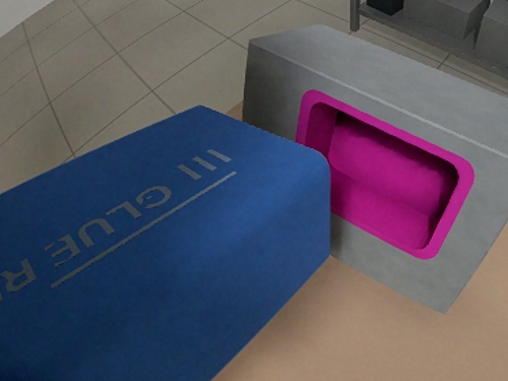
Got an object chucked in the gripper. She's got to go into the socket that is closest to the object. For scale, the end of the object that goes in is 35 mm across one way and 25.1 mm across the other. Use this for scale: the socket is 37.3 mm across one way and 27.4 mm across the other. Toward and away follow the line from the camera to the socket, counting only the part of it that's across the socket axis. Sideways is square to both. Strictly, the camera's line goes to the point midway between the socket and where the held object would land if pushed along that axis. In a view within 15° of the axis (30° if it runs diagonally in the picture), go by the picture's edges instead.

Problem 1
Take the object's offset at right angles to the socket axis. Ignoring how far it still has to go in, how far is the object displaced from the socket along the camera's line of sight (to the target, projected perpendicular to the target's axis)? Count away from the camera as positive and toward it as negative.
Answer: +4.2 mm

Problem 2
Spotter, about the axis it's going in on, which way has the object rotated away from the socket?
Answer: Counterclockwise

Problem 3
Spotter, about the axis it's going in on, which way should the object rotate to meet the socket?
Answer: Clockwise

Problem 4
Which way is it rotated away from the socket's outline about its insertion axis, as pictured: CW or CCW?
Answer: CCW

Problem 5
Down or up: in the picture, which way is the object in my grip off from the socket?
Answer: up

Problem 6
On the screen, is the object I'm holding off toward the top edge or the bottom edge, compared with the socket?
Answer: top

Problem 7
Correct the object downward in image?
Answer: Yes
